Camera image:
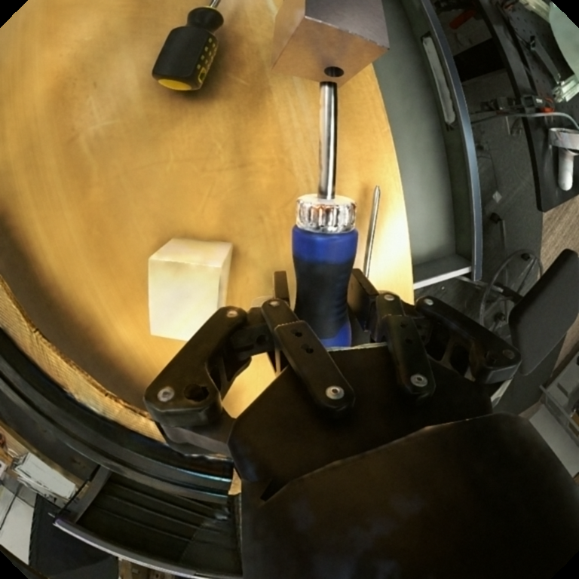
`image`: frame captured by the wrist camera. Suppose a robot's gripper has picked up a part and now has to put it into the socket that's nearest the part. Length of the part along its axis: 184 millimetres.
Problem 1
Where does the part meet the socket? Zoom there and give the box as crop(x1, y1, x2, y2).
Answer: crop(280, 60, 380, 160)
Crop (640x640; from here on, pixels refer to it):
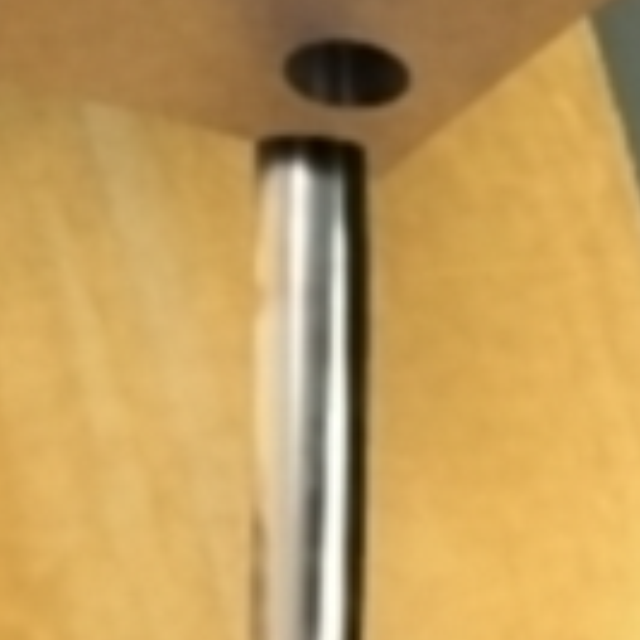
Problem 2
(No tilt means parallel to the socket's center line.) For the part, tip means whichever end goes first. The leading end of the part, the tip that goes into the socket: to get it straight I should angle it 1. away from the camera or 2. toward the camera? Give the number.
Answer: 1
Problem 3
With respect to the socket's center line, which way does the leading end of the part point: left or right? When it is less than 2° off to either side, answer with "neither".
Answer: neither
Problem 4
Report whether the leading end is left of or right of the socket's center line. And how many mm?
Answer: left, 2.6 mm
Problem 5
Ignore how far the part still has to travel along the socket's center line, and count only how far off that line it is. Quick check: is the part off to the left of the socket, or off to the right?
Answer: It's off to the left.
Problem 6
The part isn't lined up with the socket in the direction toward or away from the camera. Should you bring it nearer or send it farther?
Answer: Nearer
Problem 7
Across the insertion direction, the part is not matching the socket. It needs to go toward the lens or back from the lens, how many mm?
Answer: Toward the lens, 1.9 mm.
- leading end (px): (310, 147)
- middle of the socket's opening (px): (346, 75)
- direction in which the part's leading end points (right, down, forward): [0.00, -0.87, -0.49]
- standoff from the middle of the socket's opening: 5.6 mm
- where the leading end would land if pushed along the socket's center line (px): (310, 88)
